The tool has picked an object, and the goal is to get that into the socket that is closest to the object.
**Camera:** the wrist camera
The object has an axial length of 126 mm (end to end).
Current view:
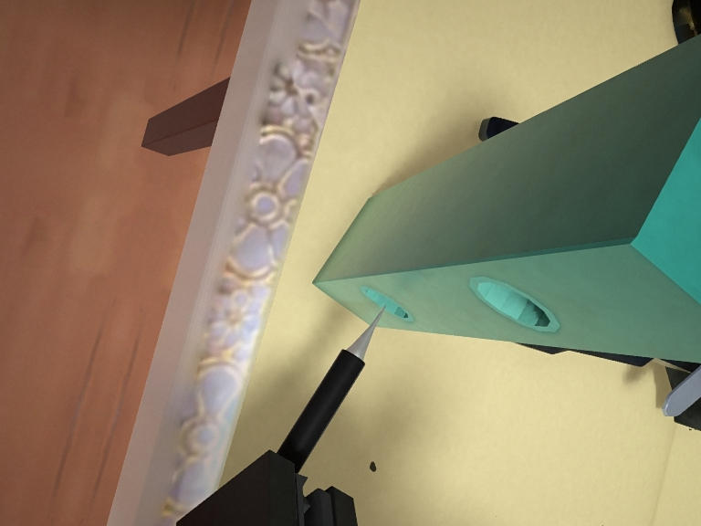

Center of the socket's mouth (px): (386, 303)
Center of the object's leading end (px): (386, 304)
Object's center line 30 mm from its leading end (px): (315, 417)
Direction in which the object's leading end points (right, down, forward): [0.53, -0.81, 0.23]
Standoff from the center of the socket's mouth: 0.8 mm
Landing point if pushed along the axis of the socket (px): (388, 301)
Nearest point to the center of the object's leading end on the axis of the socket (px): (384, 306)

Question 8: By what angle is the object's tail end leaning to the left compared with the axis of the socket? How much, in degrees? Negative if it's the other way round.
0

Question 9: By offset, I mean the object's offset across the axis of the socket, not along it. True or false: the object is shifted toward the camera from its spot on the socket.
True

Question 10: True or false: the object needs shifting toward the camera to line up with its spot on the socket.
False
